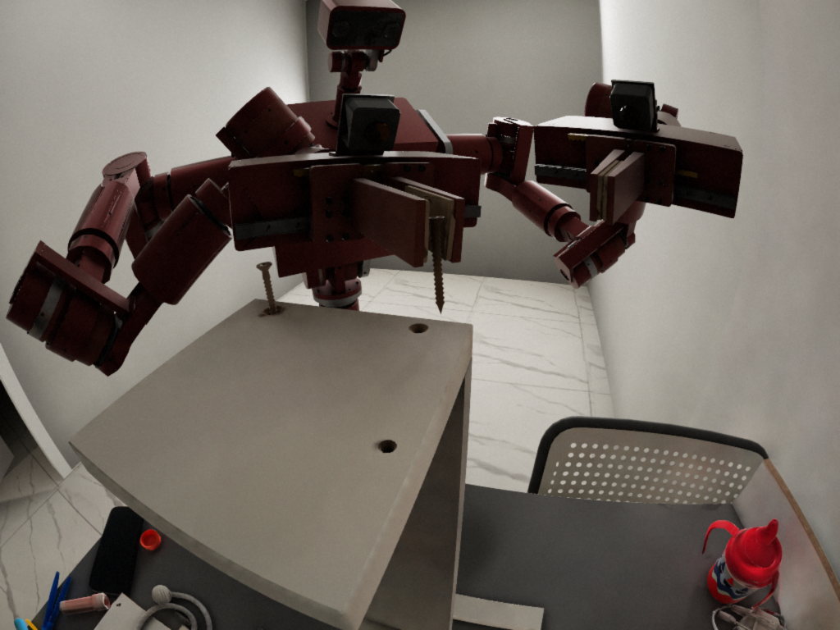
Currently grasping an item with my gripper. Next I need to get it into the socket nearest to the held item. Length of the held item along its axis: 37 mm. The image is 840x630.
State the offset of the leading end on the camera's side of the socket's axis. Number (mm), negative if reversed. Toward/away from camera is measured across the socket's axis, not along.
-1.0
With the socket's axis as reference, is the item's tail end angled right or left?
left
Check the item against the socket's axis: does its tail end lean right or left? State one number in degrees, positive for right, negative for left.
-3
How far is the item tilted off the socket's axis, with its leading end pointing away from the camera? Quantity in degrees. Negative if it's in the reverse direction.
-6
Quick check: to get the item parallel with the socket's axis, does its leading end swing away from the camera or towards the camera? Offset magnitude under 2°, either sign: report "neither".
away
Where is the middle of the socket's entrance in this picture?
(418, 328)
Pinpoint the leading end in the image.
(440, 314)
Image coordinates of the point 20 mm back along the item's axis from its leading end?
(437, 262)
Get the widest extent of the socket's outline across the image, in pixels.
17
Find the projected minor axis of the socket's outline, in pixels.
8
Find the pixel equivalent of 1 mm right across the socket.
2.6
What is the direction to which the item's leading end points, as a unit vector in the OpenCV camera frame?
[0.08, 0.93, 0.35]
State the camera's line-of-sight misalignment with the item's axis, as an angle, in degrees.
69
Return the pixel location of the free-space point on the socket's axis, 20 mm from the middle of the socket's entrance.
(416, 279)
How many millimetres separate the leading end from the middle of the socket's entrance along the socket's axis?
5.1 mm
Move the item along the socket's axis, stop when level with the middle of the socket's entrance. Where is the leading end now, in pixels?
(441, 326)
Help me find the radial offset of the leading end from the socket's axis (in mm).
8.7
